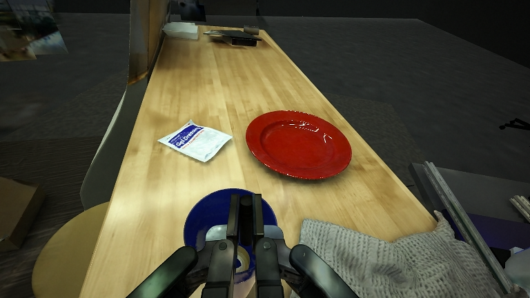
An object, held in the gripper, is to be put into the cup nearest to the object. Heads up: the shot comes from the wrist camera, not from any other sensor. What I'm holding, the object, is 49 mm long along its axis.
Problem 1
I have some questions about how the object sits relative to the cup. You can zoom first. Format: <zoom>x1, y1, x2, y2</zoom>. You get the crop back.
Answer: <zoom>150, 78, 370, 298</zoom>
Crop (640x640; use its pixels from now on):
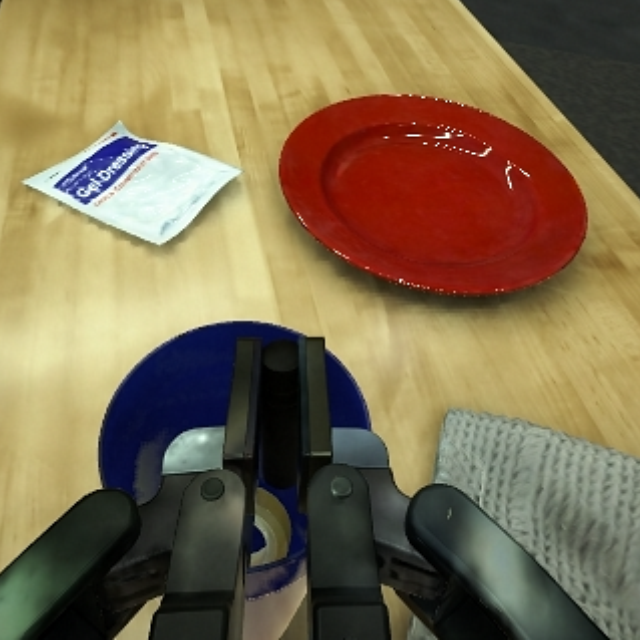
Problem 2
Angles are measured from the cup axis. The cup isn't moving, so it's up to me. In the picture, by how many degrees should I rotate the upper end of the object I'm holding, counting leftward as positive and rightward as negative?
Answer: -3.8°
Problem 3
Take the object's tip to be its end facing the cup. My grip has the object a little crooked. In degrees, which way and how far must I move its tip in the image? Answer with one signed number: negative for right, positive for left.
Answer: 3.8°
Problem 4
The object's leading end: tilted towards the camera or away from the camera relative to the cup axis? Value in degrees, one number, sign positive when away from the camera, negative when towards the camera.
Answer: -7.5
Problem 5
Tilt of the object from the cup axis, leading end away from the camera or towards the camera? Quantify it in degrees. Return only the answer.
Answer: 7.5° towards
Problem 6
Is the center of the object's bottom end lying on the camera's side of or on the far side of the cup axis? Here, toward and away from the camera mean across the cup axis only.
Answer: Camera's side
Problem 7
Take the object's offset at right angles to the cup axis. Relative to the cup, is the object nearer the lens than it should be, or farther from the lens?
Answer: Nearer
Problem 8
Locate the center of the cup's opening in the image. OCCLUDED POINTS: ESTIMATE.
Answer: (240, 427)
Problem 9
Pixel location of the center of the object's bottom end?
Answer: (282, 470)
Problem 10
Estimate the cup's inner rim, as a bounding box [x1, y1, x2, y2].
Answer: [102, 323, 368, 567]
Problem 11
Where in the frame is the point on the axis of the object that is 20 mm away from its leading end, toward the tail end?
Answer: (282, 426)
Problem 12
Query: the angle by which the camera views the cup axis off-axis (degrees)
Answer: 29.3
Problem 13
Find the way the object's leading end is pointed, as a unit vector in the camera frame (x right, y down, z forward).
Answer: [-0.05, 0.83, 0.55]
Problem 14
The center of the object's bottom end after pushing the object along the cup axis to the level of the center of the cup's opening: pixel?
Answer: (279, 489)
